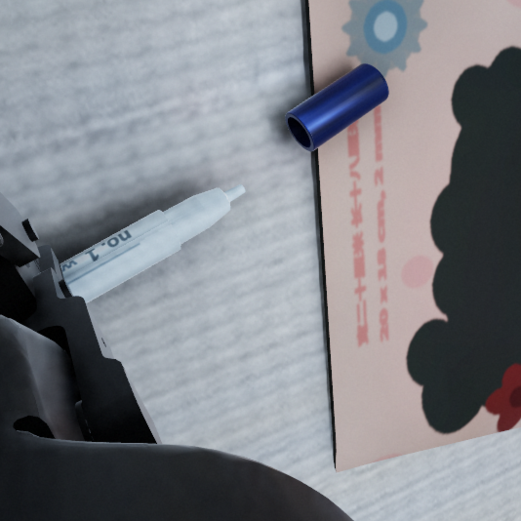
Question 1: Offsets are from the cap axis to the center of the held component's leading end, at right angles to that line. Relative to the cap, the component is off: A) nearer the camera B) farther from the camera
A
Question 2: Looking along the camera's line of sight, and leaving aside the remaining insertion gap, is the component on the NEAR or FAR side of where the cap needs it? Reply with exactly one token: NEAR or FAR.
NEAR
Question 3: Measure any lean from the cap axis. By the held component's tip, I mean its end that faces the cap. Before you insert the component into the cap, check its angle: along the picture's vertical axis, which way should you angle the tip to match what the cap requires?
Up
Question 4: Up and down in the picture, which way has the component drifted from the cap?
Down
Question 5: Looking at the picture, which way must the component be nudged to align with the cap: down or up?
Up
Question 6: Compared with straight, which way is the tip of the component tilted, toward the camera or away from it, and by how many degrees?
Away from the camera, 4°
